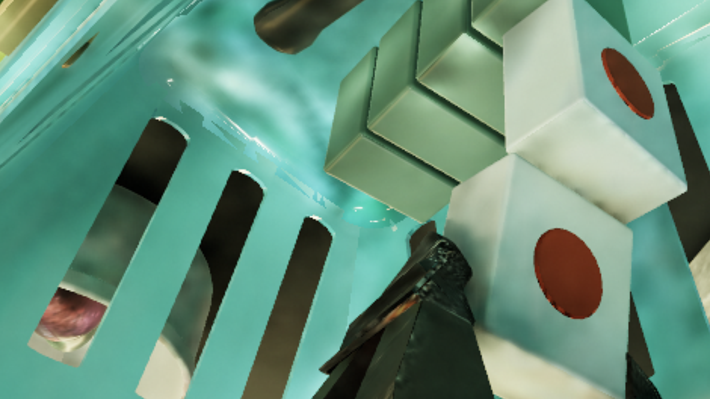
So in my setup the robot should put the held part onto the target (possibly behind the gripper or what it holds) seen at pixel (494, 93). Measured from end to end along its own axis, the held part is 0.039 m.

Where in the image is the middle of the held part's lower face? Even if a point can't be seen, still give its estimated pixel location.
(543, 207)
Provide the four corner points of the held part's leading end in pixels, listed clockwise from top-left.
(451, 186), (513, 148), (635, 229), (568, 258)
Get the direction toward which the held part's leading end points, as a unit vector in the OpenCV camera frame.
[0.18, -0.78, 0.60]
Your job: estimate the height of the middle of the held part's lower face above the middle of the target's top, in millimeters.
39 mm
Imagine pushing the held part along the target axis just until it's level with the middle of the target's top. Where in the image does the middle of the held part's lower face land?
(534, 91)
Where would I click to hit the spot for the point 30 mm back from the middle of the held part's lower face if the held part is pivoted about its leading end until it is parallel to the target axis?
(552, 328)
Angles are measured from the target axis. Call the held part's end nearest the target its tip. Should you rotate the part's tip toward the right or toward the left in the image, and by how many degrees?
Toward the left, 9°
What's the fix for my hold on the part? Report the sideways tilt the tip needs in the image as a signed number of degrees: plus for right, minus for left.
-9°
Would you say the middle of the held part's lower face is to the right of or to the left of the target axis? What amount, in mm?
Right, 10 mm
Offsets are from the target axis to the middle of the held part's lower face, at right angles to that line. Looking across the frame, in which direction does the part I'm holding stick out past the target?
To the right.
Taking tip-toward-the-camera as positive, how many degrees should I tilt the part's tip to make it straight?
-6 degrees
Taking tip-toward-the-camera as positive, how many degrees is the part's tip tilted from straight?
6 degrees
